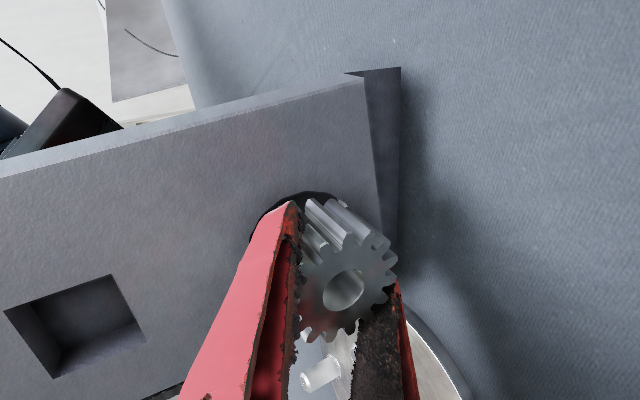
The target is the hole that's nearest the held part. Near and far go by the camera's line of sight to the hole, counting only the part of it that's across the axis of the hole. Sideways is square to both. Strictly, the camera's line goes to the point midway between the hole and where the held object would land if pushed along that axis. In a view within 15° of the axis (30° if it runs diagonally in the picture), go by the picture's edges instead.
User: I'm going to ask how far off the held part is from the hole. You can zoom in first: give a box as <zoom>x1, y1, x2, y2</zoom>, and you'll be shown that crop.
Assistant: <zoom>220, 170, 420, 370</zoom>
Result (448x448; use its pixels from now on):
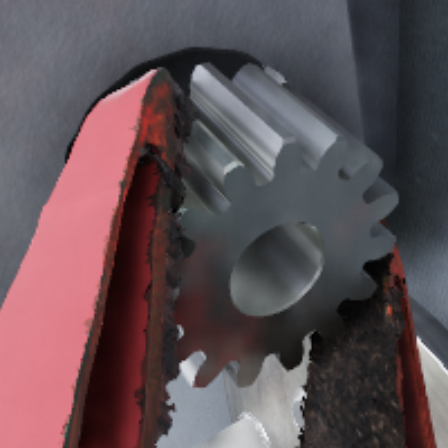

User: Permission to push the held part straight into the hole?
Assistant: Not yet. Tilt the held part's tail end 4.0° left and 6.0° toward the camera, pivoting on its leading end. Then guide it straight in.

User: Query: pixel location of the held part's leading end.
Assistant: [199, 179]

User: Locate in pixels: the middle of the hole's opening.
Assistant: [190, 167]

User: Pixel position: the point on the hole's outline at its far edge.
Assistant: [247, 247]

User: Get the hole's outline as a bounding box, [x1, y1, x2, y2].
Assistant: [63, 47, 305, 277]

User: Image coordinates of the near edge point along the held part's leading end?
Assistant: [138, 91]

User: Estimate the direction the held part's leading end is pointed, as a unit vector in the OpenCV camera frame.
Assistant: [-0.46, -0.40, 0.79]

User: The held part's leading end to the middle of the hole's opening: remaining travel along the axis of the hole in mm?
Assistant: 4.0 mm

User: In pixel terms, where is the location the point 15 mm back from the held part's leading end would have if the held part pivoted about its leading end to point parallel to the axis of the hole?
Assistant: [233, 227]

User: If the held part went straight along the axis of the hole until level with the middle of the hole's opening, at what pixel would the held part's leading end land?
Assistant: [191, 167]
